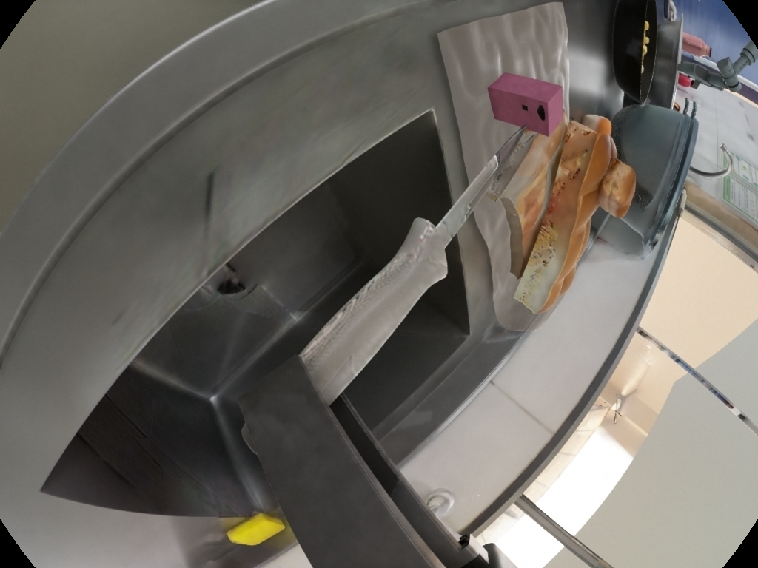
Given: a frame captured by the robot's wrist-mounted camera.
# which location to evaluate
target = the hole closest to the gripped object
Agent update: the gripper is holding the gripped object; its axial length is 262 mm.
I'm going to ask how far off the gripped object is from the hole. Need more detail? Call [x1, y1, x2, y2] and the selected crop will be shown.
[480, 70, 580, 170]
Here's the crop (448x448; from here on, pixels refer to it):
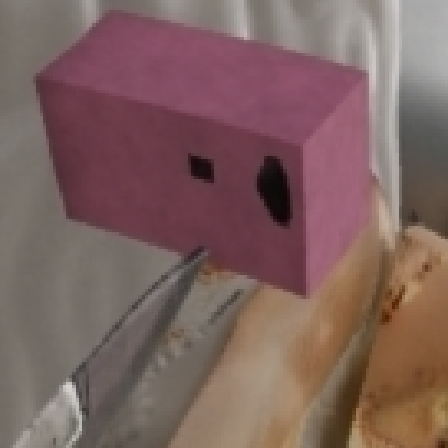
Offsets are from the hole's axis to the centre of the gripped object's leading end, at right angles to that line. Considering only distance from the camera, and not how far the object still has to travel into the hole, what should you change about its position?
Move it farther from the camera
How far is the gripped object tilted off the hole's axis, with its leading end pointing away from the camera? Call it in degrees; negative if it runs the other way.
15
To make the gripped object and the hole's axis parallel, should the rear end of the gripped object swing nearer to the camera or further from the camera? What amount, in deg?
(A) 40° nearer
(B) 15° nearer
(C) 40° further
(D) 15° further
D
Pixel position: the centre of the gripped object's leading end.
(204, 252)
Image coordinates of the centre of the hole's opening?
(273, 190)
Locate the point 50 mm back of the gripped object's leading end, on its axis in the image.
(97, 382)
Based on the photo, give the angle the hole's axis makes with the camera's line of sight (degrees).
42°
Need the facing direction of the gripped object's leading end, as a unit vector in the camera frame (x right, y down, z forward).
[0.62, -0.71, 0.32]
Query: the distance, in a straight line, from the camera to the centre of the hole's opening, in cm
27.7 cm
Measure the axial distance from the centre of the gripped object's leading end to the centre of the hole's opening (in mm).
30.0 mm
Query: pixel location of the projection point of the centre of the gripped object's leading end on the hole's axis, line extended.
(201, 271)
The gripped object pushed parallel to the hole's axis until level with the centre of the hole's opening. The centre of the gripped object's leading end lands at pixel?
(276, 171)
